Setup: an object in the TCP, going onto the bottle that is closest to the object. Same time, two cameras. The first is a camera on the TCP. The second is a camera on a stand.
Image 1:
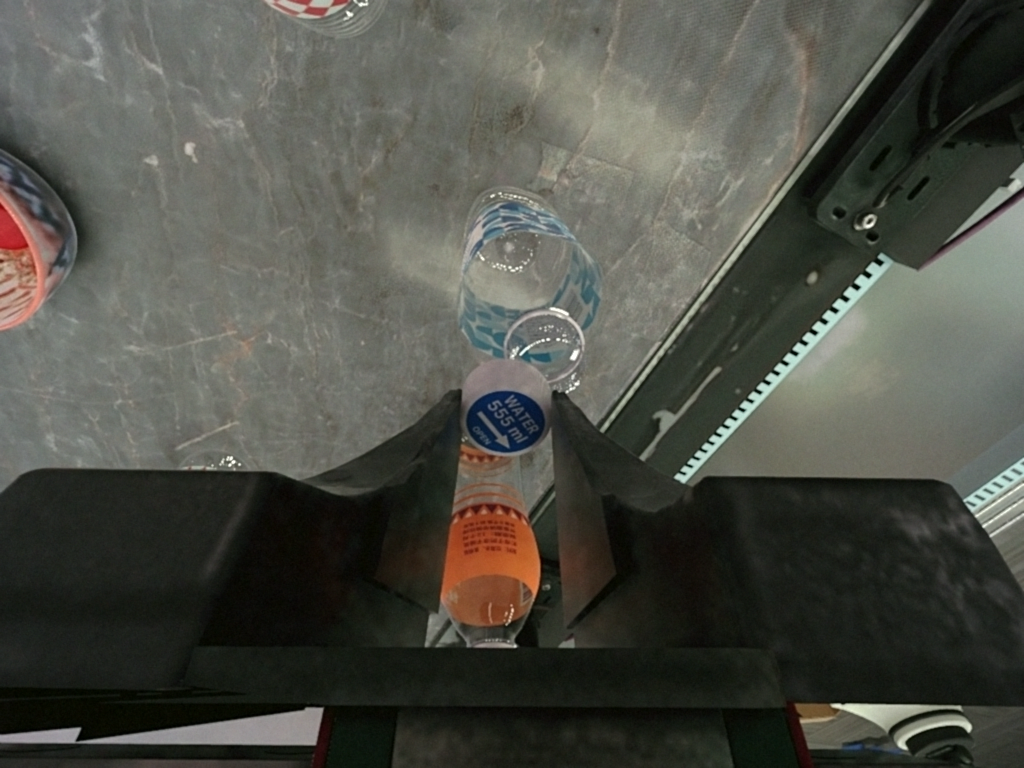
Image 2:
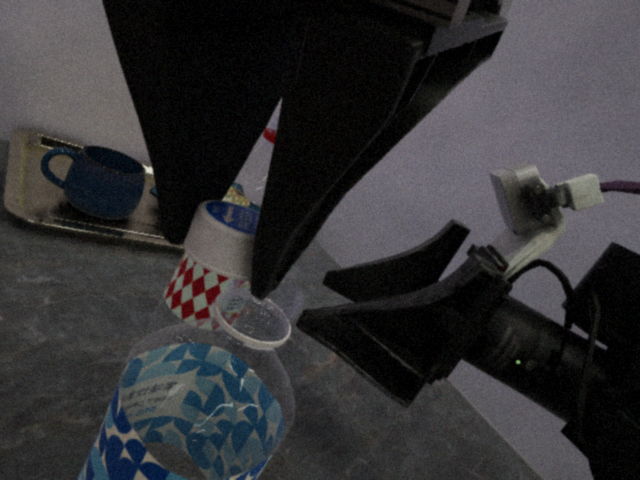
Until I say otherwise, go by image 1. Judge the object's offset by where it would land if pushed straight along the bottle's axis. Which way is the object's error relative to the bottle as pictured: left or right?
Left
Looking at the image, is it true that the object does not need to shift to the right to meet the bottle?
No
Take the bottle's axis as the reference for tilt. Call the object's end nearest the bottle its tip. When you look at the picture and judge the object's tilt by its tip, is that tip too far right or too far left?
The tip is too far right.
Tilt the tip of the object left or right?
Left
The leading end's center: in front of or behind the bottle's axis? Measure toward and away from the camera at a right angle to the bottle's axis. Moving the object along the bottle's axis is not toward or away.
behind
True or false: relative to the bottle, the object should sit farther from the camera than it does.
False
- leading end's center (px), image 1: (506, 396)
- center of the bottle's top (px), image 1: (550, 368)
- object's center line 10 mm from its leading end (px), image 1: (505, 414)
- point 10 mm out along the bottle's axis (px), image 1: (555, 384)
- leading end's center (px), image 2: (228, 256)
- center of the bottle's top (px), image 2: (272, 281)
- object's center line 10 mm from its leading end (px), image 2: (238, 230)
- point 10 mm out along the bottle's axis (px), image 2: (285, 258)
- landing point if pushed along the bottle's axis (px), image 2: (225, 262)
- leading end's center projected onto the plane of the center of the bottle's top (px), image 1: (506, 392)
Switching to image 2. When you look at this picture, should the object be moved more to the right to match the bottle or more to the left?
right
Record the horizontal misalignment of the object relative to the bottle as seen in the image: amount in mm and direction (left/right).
18 mm left
